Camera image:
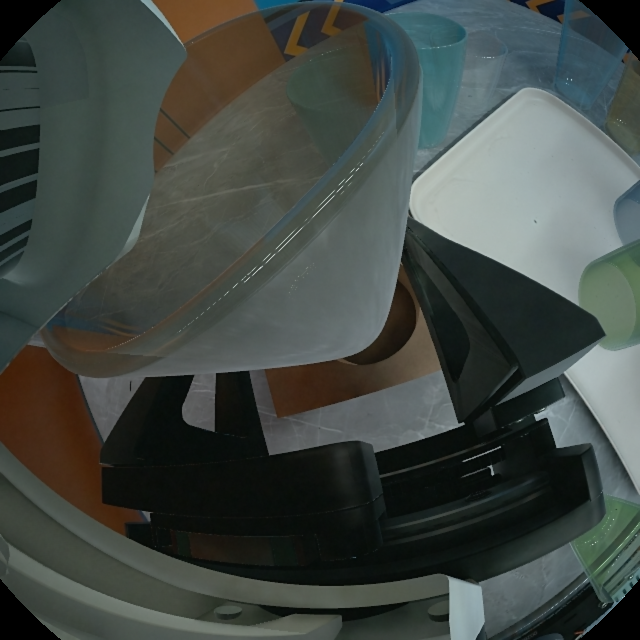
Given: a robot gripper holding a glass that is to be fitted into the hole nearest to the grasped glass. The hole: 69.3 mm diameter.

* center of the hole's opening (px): (360, 305)
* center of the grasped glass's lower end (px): (337, 306)
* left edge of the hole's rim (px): (303, 308)
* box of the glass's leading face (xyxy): [289, 259, 388, 357]
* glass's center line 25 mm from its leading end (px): (326, 294)
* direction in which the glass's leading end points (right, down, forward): [0.27, 0.19, 0.94]
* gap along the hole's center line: 0.0024 m
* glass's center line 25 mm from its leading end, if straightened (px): (326, 296)
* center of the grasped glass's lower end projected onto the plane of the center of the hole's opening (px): (338, 307)
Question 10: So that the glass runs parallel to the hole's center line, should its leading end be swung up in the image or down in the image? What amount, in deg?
1.4 degrees up
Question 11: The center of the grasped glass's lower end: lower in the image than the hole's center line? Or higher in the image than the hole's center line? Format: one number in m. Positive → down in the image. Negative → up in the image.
0.0006
